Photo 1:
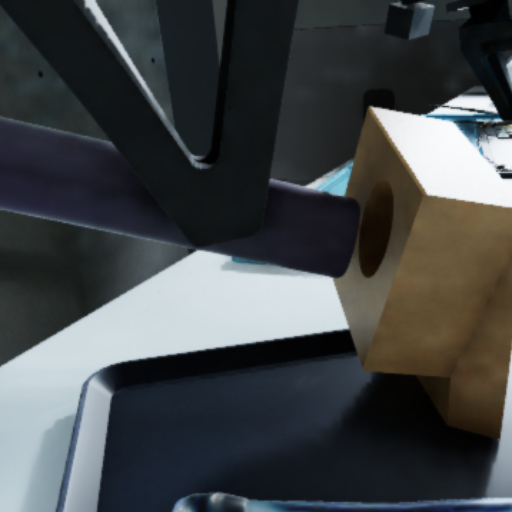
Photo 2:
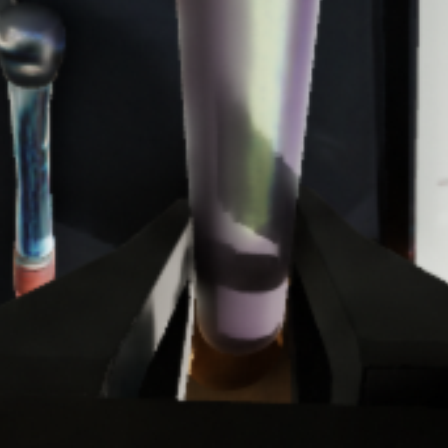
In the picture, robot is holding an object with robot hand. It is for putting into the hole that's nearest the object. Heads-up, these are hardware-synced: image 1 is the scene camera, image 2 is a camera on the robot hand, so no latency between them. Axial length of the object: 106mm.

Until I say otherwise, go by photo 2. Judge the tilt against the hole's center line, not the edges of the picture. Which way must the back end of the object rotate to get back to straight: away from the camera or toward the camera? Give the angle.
Away from the camera, 4.3°
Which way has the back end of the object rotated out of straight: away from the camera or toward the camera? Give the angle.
Toward the camera, 4.3°
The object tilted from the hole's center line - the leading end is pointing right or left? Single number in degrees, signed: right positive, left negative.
-6.0
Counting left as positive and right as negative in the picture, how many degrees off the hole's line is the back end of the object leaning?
-6.0°
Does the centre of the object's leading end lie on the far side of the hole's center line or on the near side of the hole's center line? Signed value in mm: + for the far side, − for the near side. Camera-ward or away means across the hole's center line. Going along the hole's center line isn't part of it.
+3
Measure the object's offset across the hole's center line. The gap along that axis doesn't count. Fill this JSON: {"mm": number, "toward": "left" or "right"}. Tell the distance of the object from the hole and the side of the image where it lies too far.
{"mm": 3, "toward": "right"}
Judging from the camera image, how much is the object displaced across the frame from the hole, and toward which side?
3 mm toward the right
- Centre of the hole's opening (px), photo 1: [375, 230]
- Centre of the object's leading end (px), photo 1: [349, 240]
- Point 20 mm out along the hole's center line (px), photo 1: [286, 218]
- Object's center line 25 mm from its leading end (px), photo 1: [238, 216]
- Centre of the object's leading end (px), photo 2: [239, 316]
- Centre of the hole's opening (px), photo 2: [229, 342]
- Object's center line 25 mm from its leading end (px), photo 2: [240, 252]
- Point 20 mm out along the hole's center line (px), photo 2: [217, 291]
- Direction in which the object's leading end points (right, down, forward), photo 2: [-0.05, 0.50, 0.86]
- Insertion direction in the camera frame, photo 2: [0.07, 0.54, 0.84]
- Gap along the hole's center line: 5 mm
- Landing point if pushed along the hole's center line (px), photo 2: [241, 327]
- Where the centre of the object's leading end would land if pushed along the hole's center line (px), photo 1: [368, 242]
